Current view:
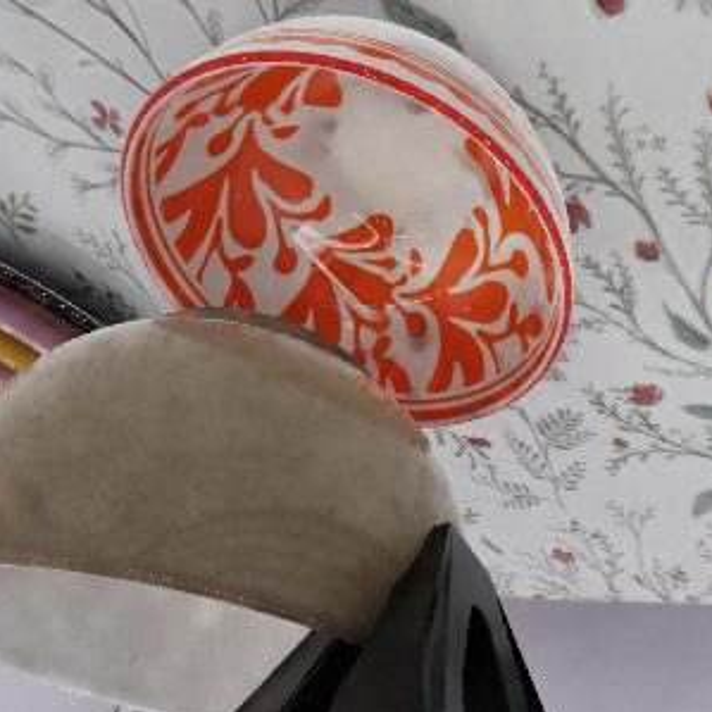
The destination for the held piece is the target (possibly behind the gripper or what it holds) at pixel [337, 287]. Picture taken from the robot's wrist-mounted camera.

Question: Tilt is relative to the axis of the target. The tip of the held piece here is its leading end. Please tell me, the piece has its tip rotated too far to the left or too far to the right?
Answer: Too far to the left.
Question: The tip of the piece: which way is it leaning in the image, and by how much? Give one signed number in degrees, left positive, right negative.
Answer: 9°
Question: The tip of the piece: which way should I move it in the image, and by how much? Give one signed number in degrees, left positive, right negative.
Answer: -9°
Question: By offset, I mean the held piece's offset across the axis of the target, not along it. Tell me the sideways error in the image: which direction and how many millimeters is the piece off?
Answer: Left, 6 mm
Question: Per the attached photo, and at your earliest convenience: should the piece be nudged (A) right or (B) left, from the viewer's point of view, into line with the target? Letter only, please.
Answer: A
